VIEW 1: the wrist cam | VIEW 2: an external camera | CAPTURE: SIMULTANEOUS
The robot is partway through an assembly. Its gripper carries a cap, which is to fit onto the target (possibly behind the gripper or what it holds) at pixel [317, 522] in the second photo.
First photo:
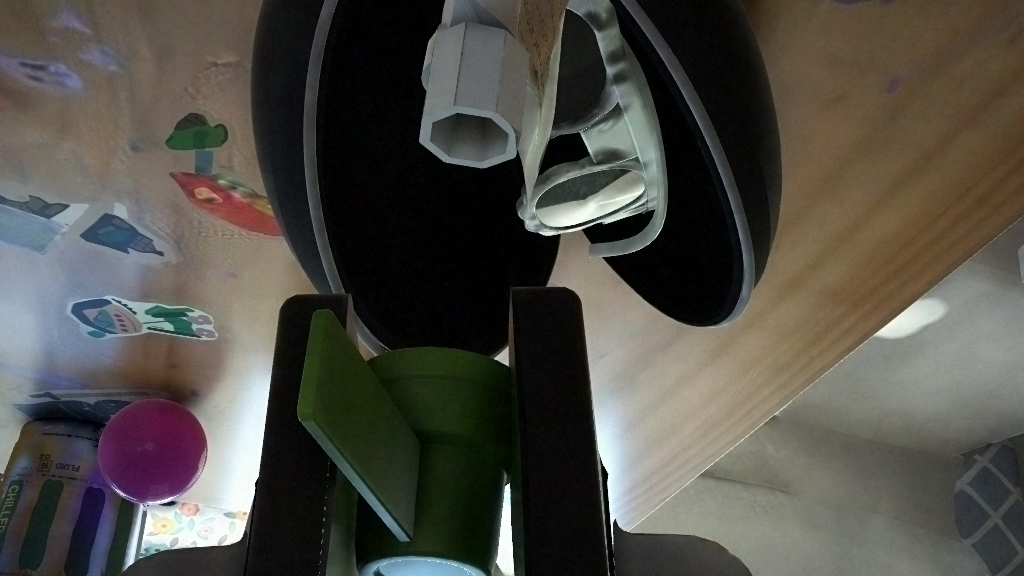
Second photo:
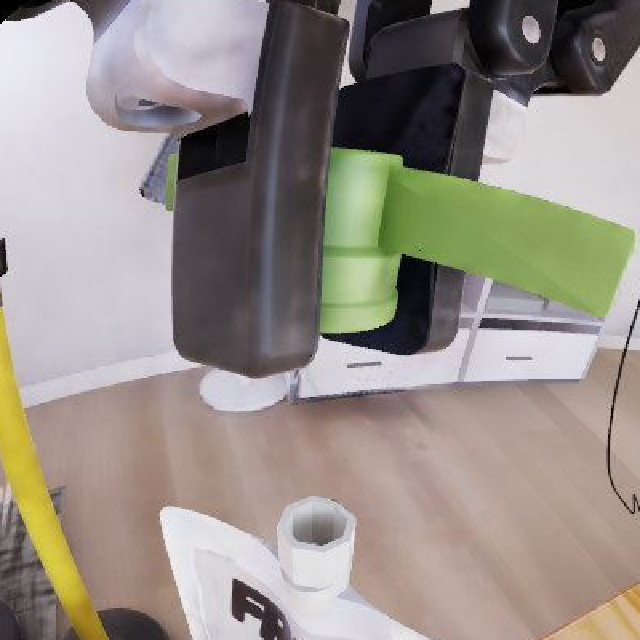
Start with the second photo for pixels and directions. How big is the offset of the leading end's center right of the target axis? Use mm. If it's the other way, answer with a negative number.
-1.7
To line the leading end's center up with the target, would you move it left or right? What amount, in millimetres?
1.7 mm right
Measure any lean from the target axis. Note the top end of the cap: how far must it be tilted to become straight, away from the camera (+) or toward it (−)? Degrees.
-4°
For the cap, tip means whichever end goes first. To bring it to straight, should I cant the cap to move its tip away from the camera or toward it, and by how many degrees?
Tip away from the camera, 4°
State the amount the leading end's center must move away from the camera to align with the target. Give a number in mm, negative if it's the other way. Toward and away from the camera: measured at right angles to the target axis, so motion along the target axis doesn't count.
-3.0
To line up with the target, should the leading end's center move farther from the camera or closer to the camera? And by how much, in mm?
3.0 mm closer
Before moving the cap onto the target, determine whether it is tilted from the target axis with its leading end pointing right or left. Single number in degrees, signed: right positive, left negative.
+1
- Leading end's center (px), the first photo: [440, 386]
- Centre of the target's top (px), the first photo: [469, 138]
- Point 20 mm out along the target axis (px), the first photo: [450, 286]
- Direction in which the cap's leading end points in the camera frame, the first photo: [0.05, -0.85, 0.53]
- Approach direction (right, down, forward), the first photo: [0.09, -0.88, 0.47]
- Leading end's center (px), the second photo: [320, 310]
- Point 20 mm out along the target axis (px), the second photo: [323, 413]
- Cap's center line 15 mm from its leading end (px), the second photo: [336, 189]
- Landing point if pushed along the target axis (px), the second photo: [306, 509]
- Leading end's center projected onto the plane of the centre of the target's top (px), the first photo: [474, 121]
